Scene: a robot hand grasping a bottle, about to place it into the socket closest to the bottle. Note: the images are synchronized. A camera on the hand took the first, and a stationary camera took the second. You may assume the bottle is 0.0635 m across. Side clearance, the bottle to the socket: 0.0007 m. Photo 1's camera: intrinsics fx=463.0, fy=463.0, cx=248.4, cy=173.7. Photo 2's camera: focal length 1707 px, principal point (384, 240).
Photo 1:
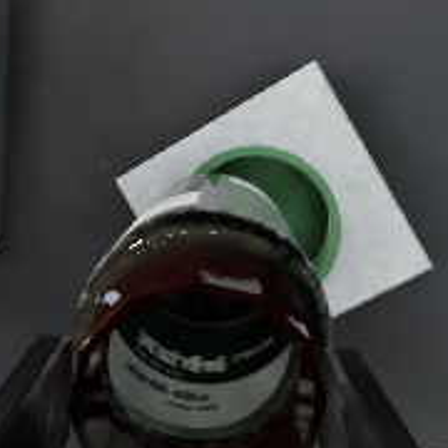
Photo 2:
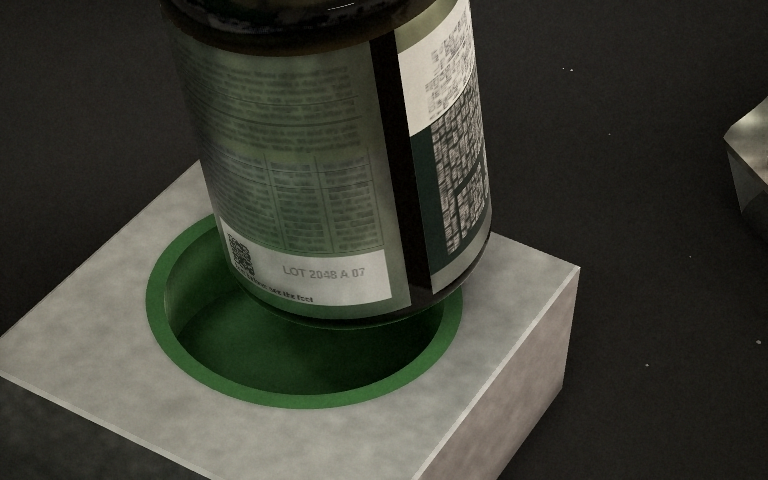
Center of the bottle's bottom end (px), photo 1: (213, 245)
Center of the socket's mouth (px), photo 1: (255, 229)
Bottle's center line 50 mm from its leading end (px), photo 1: (209, 286)
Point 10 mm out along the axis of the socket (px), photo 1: (253, 234)
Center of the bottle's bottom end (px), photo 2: (359, 239)
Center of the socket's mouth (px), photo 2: (304, 294)
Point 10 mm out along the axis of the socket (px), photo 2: (305, 262)
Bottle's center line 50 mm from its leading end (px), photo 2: (329, 75)
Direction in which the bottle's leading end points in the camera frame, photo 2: [0.12, 0.71, 0.69]
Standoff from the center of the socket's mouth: 5.3 mm
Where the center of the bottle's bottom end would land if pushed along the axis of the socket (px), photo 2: (359, 256)
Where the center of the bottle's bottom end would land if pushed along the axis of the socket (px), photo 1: (215, 242)
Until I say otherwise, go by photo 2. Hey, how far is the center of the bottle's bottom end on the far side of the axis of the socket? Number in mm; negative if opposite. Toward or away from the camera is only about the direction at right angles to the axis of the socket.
13.9
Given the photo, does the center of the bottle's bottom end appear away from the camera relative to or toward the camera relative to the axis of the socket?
Away
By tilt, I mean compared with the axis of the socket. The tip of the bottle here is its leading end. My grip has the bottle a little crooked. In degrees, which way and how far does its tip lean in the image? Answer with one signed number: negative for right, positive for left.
-9°
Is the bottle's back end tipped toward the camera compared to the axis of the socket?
Yes
